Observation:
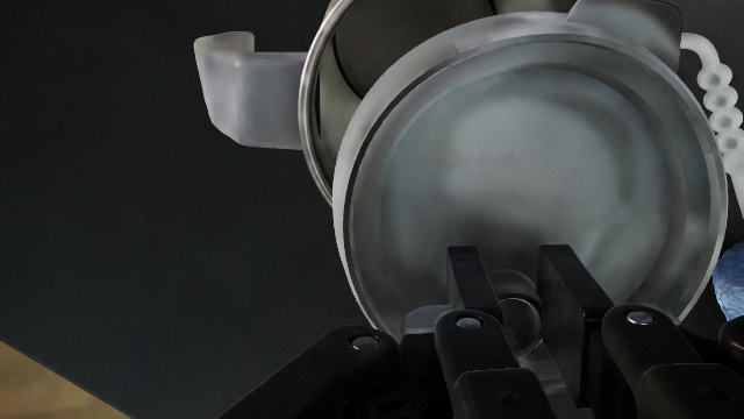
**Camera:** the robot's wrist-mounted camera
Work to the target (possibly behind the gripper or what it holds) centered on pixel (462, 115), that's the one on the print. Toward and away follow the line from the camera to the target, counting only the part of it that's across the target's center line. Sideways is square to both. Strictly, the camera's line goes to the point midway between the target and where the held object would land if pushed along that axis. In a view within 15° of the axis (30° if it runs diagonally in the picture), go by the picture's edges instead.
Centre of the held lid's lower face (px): (516, 201)
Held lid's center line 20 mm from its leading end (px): (534, 227)
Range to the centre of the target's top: 18.2 cm
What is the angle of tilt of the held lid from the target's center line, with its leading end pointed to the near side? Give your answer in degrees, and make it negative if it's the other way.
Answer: 0
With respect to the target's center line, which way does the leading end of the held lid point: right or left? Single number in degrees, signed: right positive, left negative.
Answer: -1
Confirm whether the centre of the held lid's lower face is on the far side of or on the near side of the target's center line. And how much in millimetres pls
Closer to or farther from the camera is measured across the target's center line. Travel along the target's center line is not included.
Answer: Far side, 25.5 mm
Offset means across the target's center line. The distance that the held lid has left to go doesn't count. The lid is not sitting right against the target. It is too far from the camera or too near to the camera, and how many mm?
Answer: Too far from the camera, by 25.5 mm.
